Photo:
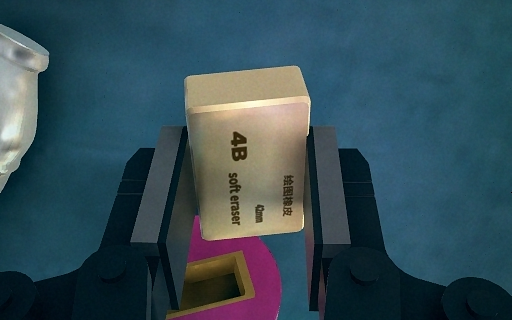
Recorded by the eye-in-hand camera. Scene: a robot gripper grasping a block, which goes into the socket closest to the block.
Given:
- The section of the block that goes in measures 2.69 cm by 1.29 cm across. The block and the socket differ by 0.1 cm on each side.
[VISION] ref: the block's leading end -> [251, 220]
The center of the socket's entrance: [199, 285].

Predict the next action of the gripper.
Swing the block's back end 4 deg to the right and 10 deg toward the viewer, pivoting on its leading end. Twist it 9 deg anticlockwise, as seen from its back end. Move the block 15.6 mm to the left and 3.0 mm away from the viewer. Then push it straight in.

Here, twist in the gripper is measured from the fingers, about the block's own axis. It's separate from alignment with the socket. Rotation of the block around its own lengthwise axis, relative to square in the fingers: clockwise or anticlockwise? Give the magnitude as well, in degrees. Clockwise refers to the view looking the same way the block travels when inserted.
9 deg anticlockwise

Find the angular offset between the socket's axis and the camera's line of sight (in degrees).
25

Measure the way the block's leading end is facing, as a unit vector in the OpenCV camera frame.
[0.03, 0.74, 0.67]

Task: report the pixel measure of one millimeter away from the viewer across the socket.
2.8

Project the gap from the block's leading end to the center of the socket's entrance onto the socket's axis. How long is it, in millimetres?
46.4 mm

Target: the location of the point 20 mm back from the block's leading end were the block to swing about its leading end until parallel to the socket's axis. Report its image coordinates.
[254, 177]

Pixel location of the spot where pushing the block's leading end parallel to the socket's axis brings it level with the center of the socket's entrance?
[245, 292]
